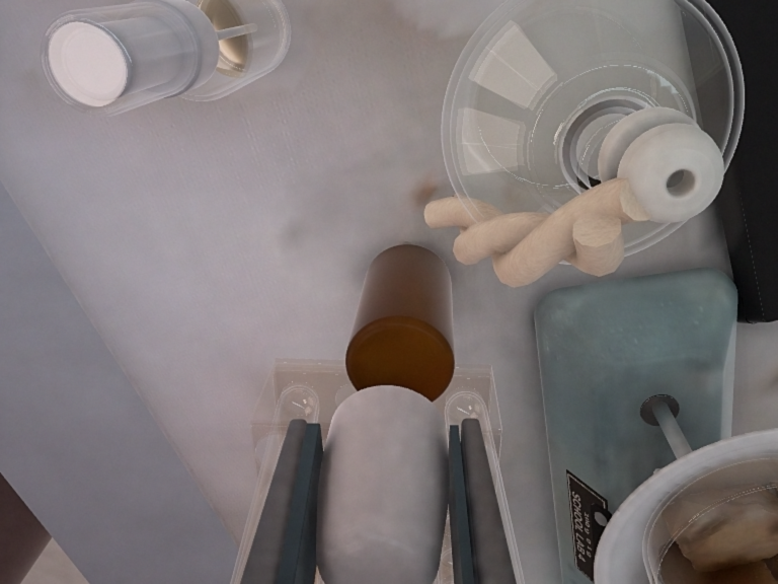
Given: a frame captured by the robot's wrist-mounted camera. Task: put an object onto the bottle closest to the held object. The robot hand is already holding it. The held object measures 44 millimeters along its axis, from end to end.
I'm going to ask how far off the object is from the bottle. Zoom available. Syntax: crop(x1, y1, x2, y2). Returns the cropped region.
crop(120, 174, 530, 584)
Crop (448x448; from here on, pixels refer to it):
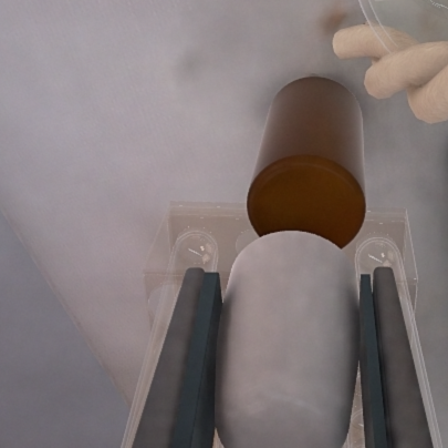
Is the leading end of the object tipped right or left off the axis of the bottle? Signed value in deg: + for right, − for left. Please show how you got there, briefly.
Leading end at [293, 283]
30 mm back along its center line: [285, 382]
If it were straight, that would be at [284, 383]
The difference has a component of 0.4 px right
At about 5.22 px/mm, that's 0.4 / 5.22 = 0.1 mm
Its tail end leans asin(0.1 / 30) = 0° that way
Answer: 0
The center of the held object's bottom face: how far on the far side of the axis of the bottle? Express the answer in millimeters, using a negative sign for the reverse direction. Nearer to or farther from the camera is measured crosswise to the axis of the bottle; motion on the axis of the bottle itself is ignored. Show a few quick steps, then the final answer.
Leading end at [293, 283], bottle at [306, 213]
Gap along the axis ≈ 25.2 mm
Pushed straight on, it lands at [298, 222]
Its miss has a component of 9.6 px away from the camera
Scale that way ≈ 3.21 px/mm
Offset = 9.6 / 3.21 = 3.0 mm
Answer: 3.0
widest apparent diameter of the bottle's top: 113 px
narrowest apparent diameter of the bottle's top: 97 px
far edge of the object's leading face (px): [289, 333]
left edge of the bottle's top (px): [249, 208]
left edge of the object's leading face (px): [229, 278]
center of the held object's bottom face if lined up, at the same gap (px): [302, 273]
